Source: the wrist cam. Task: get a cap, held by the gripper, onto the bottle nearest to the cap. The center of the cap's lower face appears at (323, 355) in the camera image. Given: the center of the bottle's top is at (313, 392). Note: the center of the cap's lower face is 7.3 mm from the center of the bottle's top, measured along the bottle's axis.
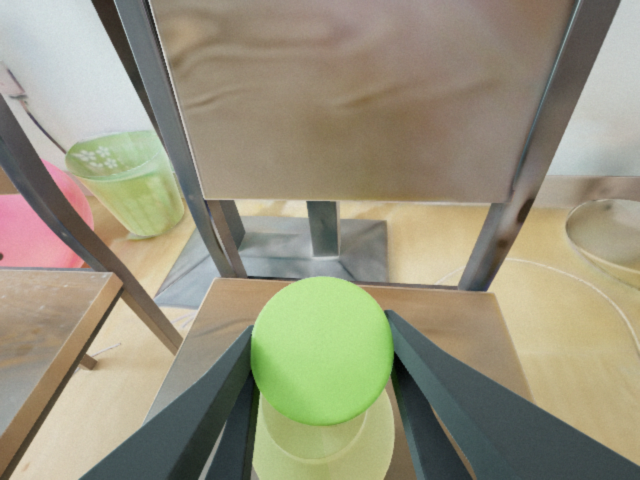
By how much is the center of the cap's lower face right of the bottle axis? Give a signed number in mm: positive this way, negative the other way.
6.9

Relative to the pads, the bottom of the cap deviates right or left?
Right

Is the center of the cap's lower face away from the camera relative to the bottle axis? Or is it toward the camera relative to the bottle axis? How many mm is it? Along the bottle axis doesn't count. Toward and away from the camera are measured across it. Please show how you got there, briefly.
Bottom at (323, 355), bottle at (313, 392)
Gap along the axis ≈ 7.3 mm
Pushed straight on, it lands at (325, 362)
Its miss has a component of 26.4 px away from the camera
Scale that way ≈ 2.6 px/mm
Offset = 26.4 / 2.6 = 10.2 mm
Final answer: Away, 10.2 mm

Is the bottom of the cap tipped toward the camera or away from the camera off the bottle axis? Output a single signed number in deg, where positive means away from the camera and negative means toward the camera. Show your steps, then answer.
If it were straight, the cap would be seen about 23° from end-on
It's seen about 12° from end-on
Its top leans 23 - 12 = 11° toward the camera, so its bottom points away from the camera
Final answer: 11
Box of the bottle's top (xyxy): [260, 341, 367, 459]
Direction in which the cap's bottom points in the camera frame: [0.06, 0.55, 0.83]
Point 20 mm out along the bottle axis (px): (308, 373)
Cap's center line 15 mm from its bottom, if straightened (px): (321, 337)
